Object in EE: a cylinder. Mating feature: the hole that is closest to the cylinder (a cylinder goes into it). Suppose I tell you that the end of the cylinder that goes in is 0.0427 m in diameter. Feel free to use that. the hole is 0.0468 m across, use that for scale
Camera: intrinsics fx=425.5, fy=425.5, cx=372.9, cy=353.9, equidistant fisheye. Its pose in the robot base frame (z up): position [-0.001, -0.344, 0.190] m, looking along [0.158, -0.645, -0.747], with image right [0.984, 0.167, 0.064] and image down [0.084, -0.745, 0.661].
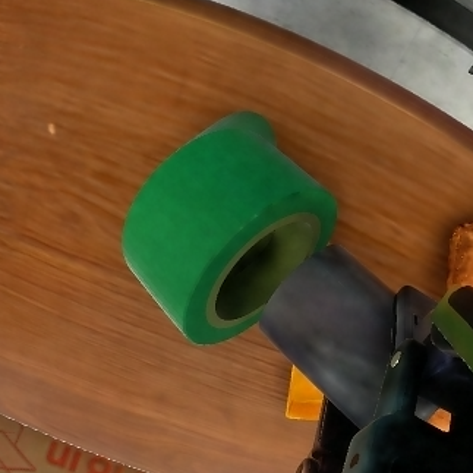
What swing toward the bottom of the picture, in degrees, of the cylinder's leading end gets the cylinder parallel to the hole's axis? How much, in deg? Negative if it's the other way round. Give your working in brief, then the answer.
Leading end at (302, 290)
50 mm back along its center line: (405, 385)
If it were straight, that would be at (403, 388)
The difference has a component of 2.9 px toward the top of the picture
At about 2.9 px/mm, that's 2.9 / 2.9 = 1.0 mm
Its back end leans asin(1.0 / 50) = 1° that way, so its leading end points toward the bottom of the picture
Answer: -1

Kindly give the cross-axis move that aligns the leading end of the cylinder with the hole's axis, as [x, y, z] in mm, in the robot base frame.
[-3.6, -1.3, 3.9]

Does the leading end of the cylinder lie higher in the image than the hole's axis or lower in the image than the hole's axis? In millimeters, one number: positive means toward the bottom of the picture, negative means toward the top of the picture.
-4.9

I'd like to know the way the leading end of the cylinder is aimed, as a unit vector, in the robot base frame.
[-0.76, 0.33, -0.56]
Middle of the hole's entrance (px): (266, 272)
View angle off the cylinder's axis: 72°
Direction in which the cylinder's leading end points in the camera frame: [-0.73, -0.68, 0.08]
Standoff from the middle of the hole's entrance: 13.9 mm
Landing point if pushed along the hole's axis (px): (277, 265)
